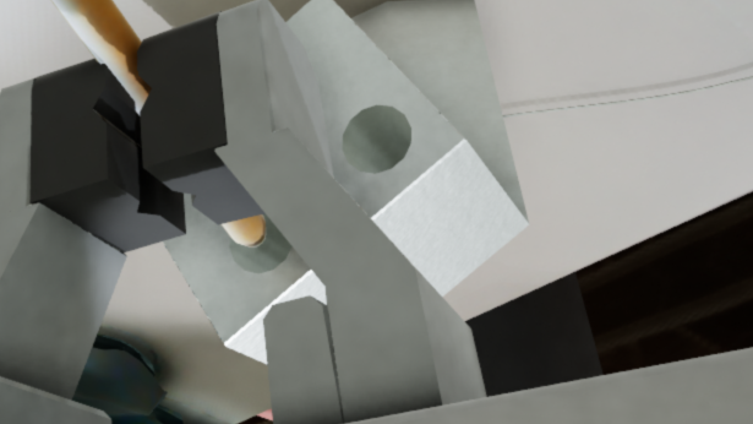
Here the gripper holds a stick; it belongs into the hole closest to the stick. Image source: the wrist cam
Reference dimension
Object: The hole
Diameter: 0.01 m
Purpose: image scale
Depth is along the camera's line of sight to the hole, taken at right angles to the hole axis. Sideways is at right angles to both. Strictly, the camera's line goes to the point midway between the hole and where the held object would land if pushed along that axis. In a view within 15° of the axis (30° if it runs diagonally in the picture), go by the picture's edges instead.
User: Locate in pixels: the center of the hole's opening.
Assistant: (261,237)
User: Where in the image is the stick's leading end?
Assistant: (255,237)
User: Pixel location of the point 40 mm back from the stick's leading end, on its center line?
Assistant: (108,37)
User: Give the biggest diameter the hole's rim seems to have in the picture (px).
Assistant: 72 px
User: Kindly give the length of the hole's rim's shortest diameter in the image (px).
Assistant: 62 px
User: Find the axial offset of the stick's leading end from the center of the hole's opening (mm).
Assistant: 2 mm
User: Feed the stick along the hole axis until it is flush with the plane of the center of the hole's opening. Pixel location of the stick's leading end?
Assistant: (261,241)
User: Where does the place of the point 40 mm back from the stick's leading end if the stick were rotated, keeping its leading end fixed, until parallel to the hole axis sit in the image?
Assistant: (83,125)
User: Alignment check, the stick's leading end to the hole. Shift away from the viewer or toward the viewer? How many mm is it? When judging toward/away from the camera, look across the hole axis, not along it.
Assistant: 0 mm
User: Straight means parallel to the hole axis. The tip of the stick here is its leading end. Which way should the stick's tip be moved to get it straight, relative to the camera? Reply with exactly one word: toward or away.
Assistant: away
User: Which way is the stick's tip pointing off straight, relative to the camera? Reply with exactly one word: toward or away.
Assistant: toward
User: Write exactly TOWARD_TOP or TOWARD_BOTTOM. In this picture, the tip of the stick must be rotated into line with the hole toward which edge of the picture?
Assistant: TOWARD_TOP
